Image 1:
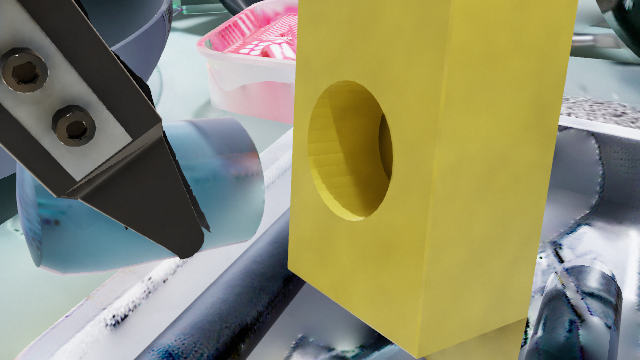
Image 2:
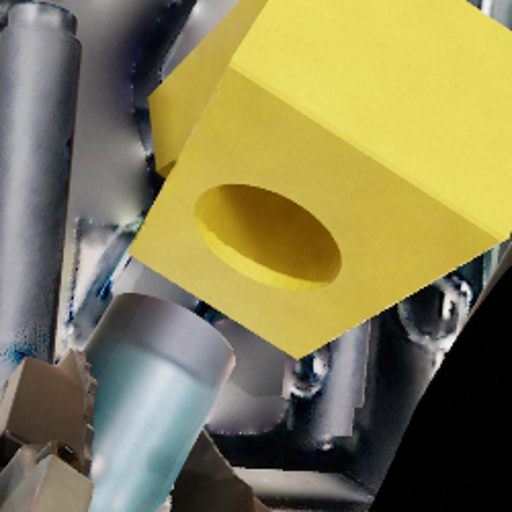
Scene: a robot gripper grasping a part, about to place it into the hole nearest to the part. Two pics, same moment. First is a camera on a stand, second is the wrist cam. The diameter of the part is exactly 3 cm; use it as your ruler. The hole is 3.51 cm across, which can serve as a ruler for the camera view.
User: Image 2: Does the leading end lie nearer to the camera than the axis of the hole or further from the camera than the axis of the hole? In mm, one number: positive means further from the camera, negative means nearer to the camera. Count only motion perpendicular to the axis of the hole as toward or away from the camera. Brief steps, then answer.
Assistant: Image 2: leading end at [173, 331], hole at [264, 241]
Image 1: leading end at [234, 179], hole at [346, 151]
Let g be the gap along the axis, d the offset away from image 2's camera, and s the offset to the right in image 2
s ≈ -7.6 mm
In image 2 it looks 25.9 mm out along the axis: 0.85 g + 0.53 d + 0.01 s = 25.9
In image 1 it looks 4.0 mm across the axis (down is positive): 0.99 d + 0.15 s = 4.0
Solving: g = 27.3 mm, d = 5.2 mm
So: 5.2
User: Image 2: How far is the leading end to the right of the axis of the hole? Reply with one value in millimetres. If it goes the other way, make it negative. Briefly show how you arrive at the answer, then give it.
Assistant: Leading end at [173, 331], hole at [264, 241]
Gap along the axis ≈ 27.4 mm
Pushed straight in, it lands at [228, 235]
Its miss has a component of 33.8 px to the left
Scale that way ≈ 4.45 px/mm
Offset = 33.8 / 4.45 = 7.6 mm
So: -7.6
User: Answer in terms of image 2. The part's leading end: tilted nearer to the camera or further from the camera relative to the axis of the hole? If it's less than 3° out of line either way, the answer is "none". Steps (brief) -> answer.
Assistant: If it were straight, the part would be seen about 67° from end-on
It's seen about 69° from end-on
Its rear end leans 69 - 67 = 2° further from the camera, so its leading end points nearer to the camera
So: none
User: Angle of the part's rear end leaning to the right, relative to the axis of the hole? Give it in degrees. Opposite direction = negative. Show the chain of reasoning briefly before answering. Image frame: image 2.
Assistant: Leading end at [173, 331]
30 mm back along its center line: [107, 451]
If it were straight, that would be at [105, 449]
The difference has a component of 2.3 px to the right
At about 4.89 px/mm, that's 2.3 / 4.89 = 0.5 mm
Its rear end leans asin(0.5 / 30) = 1° that way, so its leading end points to the left
So: 1
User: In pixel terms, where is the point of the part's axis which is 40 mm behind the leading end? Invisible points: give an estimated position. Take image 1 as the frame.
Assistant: [53, 206]
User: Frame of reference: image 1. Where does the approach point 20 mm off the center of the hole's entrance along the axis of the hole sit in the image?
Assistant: [277, 158]
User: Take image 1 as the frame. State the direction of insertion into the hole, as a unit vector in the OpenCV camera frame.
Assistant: [0.82, -0.11, 0.56]
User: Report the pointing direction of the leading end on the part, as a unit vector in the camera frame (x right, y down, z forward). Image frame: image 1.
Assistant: [0.81, -0.13, 0.57]
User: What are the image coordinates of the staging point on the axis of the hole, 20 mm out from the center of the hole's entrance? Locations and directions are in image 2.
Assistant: [225, 312]
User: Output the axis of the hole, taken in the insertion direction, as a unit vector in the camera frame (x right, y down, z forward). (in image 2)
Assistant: [0.48, -0.82, 0.31]
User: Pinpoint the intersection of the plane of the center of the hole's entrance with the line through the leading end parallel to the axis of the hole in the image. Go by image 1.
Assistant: [328, 168]
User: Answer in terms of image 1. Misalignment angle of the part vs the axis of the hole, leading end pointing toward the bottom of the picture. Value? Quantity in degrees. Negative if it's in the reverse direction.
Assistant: -1
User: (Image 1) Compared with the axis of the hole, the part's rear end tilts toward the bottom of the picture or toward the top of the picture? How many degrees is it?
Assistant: Down, 1°
